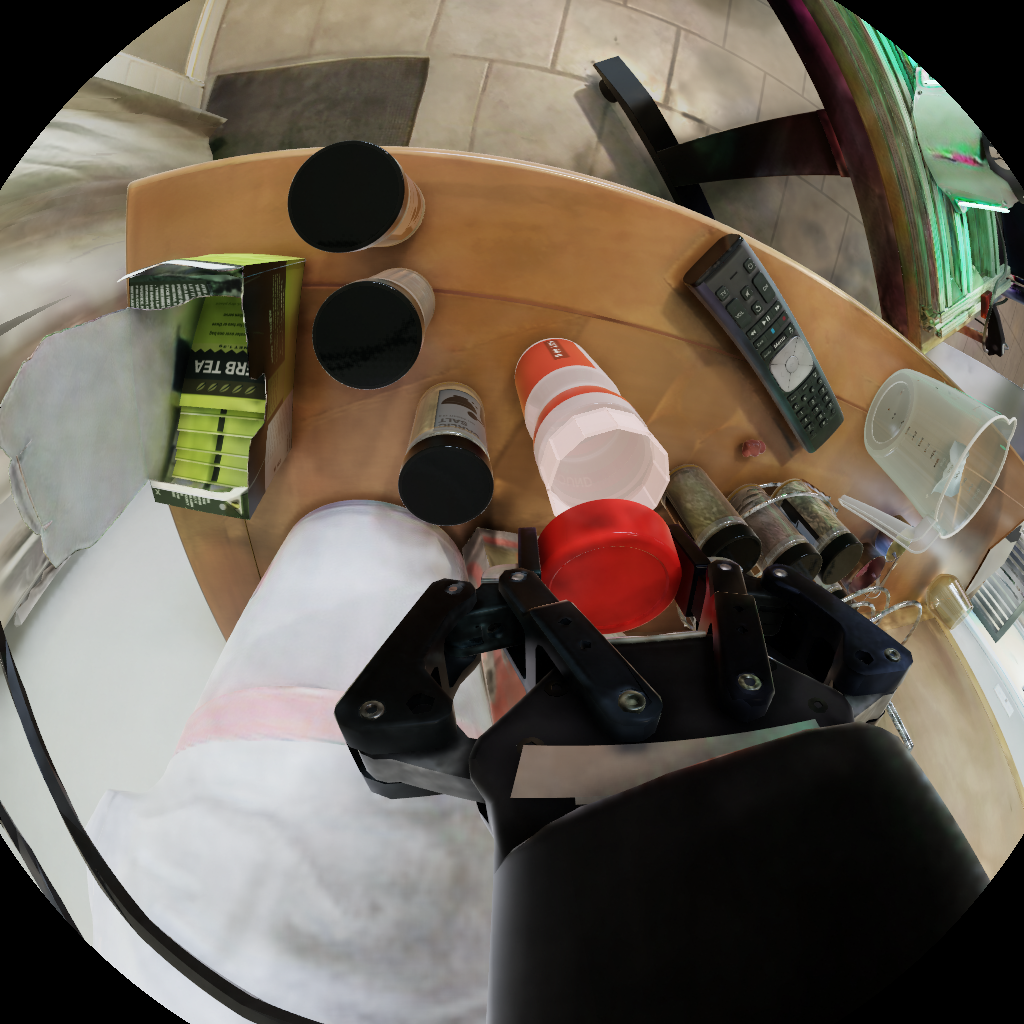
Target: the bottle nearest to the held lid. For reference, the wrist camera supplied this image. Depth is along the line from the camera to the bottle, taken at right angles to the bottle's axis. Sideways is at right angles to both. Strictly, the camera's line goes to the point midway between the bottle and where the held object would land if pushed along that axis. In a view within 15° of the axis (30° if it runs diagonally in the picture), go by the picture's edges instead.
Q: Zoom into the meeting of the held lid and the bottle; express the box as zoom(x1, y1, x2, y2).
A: zoom(430, 360, 770, 700)
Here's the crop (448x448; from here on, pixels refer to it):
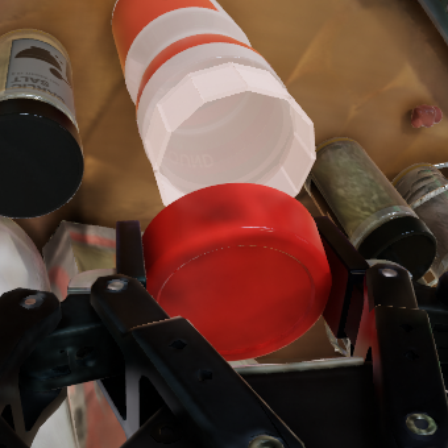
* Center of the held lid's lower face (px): [229, 257]
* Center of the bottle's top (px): [238, 164]
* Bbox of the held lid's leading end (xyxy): [137, 182, 318, 317]
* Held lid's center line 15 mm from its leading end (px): [235, 293]
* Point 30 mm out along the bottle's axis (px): [273, 233]
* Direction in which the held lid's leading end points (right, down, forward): [0.05, -0.60, 0.80]
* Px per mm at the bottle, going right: 3.5
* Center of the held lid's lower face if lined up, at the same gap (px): [248, 183]
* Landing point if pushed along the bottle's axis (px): [221, 236]
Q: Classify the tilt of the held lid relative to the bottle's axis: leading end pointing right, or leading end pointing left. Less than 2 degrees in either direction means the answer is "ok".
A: Right
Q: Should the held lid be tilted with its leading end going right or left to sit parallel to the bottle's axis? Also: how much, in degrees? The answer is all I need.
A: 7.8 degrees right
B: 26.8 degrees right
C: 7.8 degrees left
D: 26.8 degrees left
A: C
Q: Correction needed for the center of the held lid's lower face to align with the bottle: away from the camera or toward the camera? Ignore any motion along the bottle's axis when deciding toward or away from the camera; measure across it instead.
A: Toward
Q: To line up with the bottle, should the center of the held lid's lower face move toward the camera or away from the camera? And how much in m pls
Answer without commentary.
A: Toward, 0.0229 m
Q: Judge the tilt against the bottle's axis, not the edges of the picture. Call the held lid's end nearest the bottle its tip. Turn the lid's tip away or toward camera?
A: toward
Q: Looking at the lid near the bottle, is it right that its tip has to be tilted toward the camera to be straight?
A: Yes
